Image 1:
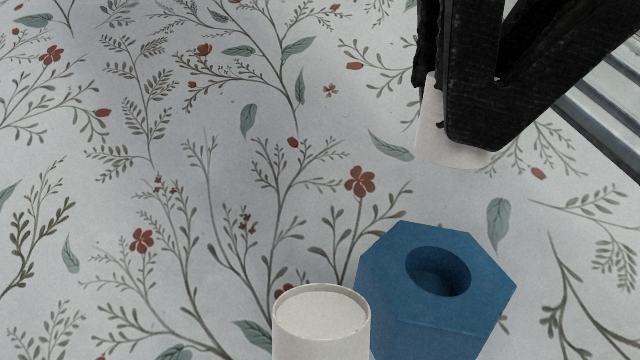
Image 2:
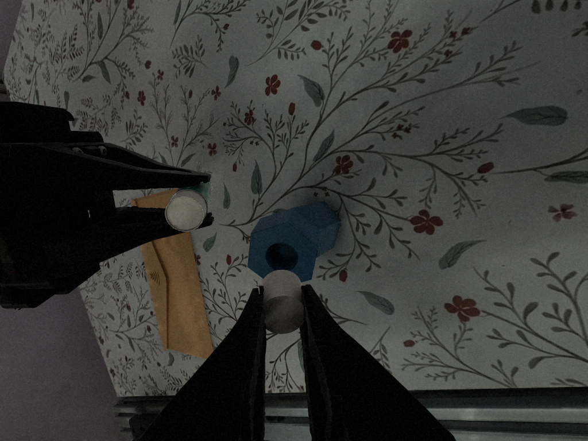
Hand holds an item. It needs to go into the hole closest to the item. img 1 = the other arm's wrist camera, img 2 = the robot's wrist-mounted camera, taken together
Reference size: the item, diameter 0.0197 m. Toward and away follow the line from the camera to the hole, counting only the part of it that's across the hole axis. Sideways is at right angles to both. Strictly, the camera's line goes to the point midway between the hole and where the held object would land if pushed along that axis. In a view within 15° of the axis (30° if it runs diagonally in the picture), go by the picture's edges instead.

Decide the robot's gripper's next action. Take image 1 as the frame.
Swing the item's rear end 6° right and 9° closer to the camera, pivoting on its leading end. Move the item 7 mm right and 3 mm closer to the camera. Then guide it straight in.
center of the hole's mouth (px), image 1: x=437, y=269
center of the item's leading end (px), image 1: x=450, y=154
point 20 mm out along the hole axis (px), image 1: x=456, y=221
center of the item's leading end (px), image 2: x=281, y=287
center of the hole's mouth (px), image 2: x=281, y=257
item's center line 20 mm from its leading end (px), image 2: x=282, y=314
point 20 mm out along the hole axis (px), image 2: x=276, y=275
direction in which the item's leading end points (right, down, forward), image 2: [-0.07, -0.35, 0.94]
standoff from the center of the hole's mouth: 38 mm
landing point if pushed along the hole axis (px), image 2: x=291, y=250
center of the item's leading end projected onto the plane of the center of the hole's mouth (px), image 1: x=417, y=254
